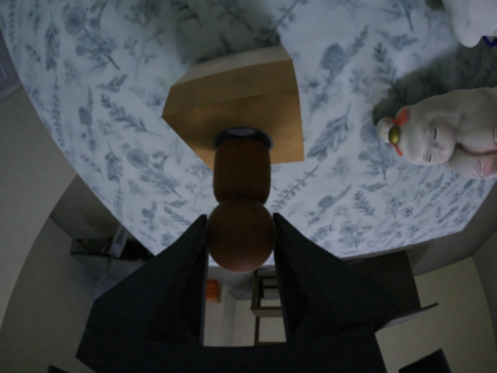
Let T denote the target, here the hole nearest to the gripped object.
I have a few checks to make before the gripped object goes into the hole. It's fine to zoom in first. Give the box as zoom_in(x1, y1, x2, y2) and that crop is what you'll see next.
zoom_in(140, 100, 400, 360)
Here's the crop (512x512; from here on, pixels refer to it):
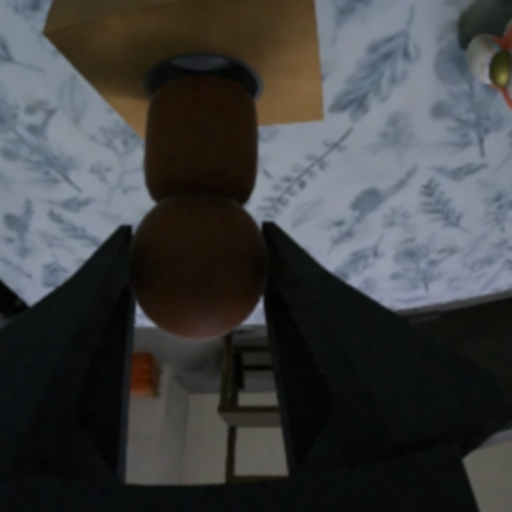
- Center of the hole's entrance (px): (203, 88)
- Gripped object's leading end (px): (202, 101)
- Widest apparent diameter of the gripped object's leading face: 103 px
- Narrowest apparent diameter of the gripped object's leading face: 52 px
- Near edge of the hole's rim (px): (204, 56)
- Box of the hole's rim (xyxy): [148, 56, 257, 114]
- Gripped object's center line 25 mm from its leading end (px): (200, 181)
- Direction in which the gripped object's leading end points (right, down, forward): [0.02, -0.93, 0.36]
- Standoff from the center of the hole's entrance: 5.7 mm
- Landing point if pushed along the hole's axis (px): (203, 85)
